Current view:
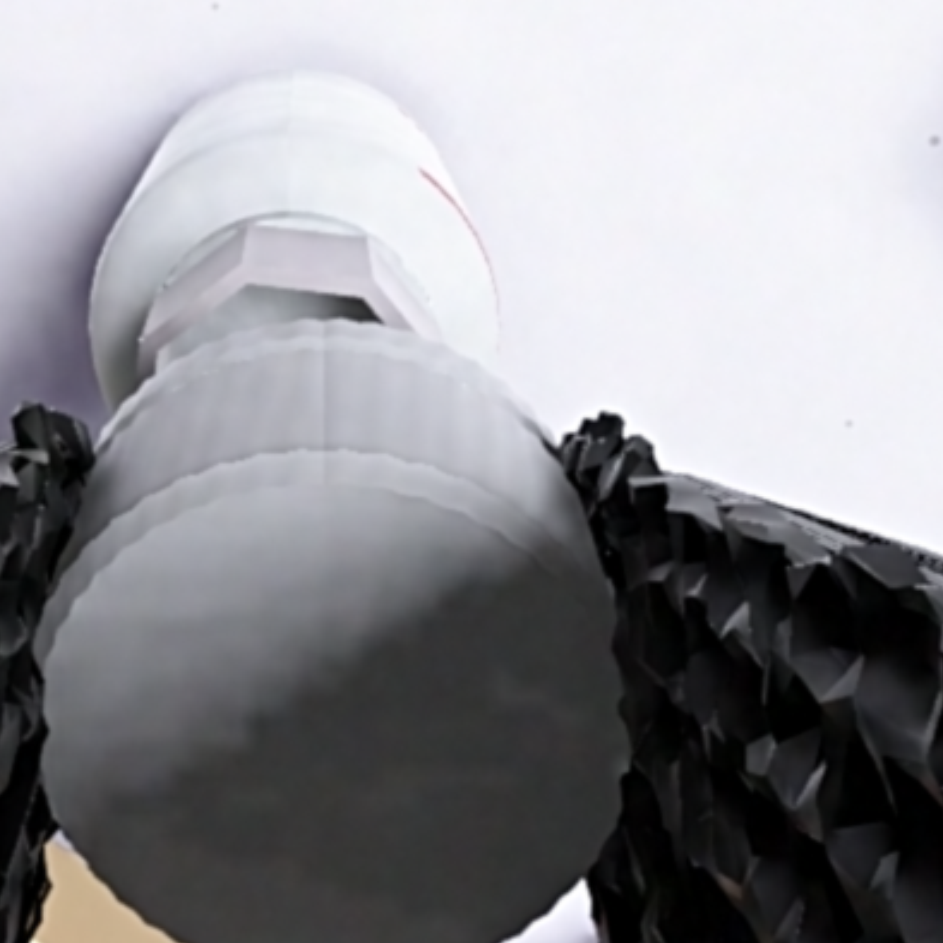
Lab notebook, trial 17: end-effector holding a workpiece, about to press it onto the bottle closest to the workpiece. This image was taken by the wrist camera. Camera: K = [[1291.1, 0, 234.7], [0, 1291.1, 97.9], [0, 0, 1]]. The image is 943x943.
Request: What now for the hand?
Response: Swing the workpiece's tail end 5 degrees to the near side, pivoting on its leading end. Move the workpiece 2.4 mm left. Then push it straight on.

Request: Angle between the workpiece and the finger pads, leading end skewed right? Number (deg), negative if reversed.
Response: 0

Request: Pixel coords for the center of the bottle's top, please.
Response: [289, 422]

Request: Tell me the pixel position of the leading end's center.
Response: [327, 554]

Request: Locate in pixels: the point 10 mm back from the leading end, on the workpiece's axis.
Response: [327, 671]

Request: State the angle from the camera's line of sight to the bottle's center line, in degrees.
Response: 23

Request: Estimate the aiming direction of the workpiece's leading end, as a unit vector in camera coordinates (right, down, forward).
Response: [0.07, -0.24, 0.97]

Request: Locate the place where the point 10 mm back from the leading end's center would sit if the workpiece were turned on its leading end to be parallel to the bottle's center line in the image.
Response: [329, 656]

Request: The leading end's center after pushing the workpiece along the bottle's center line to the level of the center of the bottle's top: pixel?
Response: [323, 421]
